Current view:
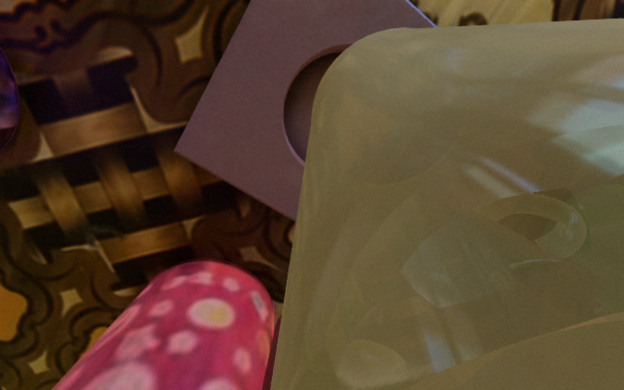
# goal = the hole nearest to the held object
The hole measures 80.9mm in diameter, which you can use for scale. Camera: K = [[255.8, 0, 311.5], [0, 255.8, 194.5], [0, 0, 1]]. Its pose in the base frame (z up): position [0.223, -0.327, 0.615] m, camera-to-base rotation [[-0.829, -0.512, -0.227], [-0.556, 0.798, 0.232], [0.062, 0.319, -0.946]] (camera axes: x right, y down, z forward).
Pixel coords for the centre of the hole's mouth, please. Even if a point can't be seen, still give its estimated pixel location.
[347, 118]

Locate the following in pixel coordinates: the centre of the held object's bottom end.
[388, 119]

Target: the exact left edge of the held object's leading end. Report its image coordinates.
[311, 117]

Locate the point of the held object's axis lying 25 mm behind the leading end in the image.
[399, 135]

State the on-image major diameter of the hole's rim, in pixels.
139

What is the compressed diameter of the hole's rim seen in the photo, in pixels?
129

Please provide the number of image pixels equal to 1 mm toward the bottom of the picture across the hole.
1.7

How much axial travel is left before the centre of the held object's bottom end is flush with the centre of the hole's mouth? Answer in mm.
Hard to tell from nearly end-on: about 16 to 33 mm. A side view would settle it.

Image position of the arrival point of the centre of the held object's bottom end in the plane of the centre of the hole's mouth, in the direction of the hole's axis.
[372, 117]

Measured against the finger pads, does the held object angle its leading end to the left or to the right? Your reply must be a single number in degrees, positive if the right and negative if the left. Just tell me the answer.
-1

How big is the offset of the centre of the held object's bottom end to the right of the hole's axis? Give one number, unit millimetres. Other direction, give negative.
15.3

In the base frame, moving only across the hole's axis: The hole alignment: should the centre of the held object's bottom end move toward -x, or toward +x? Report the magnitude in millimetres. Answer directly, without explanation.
12.5 mm +x

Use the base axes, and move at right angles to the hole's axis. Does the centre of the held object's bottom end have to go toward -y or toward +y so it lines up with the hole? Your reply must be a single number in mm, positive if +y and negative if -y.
8.8

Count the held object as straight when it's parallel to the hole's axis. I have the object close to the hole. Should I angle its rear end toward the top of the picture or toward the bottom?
Top

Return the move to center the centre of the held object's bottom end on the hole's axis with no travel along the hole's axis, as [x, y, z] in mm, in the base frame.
[12.5, 8.8, 0.0]

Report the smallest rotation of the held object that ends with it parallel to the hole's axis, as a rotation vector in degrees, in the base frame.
[14, 1, 0]

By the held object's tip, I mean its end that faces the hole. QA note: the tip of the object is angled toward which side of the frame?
Right

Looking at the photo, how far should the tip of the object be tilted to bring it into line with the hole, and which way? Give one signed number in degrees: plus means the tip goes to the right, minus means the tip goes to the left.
-7°

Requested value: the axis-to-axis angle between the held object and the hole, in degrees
14
